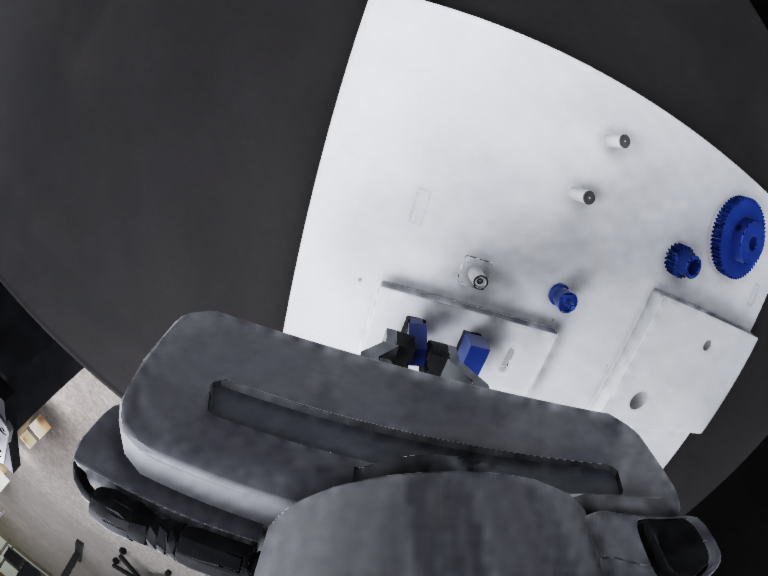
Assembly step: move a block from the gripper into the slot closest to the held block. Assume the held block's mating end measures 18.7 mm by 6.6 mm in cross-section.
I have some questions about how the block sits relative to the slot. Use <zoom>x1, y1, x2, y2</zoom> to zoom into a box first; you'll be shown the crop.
<zoom>350, 280, 450, 380</zoom>
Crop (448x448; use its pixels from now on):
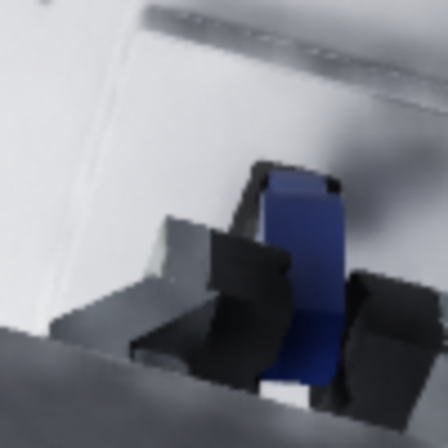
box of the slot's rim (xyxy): [217, 172, 326, 319]
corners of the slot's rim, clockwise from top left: [263, 172], [326, 188], [278, 319], [217, 304]
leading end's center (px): [290, 237]
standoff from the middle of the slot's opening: 7 mm

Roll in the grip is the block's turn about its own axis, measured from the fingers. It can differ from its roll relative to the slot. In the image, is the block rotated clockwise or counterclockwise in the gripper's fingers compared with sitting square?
counterclockwise

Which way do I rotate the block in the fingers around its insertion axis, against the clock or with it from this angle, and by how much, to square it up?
With the clock, 13°
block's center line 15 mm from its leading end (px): [295, 295]

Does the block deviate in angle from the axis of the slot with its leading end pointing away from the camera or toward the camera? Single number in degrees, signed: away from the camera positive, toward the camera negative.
0

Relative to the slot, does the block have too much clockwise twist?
No.

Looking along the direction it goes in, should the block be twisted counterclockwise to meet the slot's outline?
No.

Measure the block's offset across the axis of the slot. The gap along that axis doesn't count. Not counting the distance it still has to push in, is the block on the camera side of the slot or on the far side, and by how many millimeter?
On the camera side, 5 mm.

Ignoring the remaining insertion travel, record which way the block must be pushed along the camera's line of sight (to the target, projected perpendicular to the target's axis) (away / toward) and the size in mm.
Away, 5 mm
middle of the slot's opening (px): [271, 247]
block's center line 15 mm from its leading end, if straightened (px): [297, 296]
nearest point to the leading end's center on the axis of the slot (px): [274, 272]
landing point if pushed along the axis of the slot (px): [287, 213]
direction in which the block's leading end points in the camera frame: [0.03, -0.35, 0.94]

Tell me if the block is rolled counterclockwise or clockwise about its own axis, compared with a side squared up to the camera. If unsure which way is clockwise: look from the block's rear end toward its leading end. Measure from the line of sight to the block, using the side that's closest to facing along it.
clockwise
